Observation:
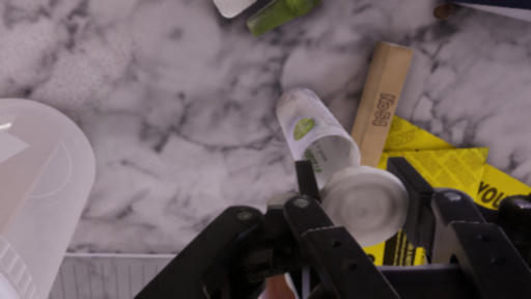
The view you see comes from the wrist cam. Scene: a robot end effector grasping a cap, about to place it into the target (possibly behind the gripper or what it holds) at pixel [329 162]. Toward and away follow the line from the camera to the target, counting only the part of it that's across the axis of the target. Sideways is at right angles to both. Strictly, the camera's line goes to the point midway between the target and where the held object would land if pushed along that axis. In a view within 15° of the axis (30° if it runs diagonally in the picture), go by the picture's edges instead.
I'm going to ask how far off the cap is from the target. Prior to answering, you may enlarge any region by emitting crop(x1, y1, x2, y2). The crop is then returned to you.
crop(250, 50, 430, 230)
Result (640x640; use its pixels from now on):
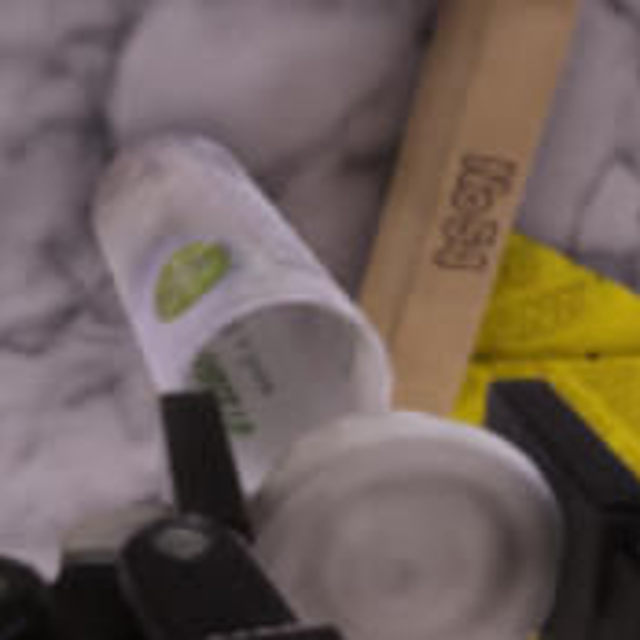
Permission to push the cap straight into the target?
Not yet. Tilt the cap's rear end 6 deg right, pivoting on its leading end. Shift the cap 2.4 mm left. Then guide it straight in.
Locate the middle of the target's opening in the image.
(282, 398)
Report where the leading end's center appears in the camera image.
(377, 517)
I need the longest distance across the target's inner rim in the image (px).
212 px
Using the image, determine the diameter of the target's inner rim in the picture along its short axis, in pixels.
181 px
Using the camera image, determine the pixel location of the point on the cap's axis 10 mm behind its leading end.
(397, 570)
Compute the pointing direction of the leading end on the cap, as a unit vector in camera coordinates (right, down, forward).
[-0.01, -0.45, 0.89]
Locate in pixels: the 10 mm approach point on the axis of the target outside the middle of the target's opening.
(302, 432)
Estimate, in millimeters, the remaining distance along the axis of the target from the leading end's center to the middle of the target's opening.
32.5 mm
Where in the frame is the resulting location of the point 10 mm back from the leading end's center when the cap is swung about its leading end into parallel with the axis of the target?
(407, 566)
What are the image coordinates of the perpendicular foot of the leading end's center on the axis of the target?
(357, 525)
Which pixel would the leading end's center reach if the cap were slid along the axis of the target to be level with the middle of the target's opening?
(299, 390)
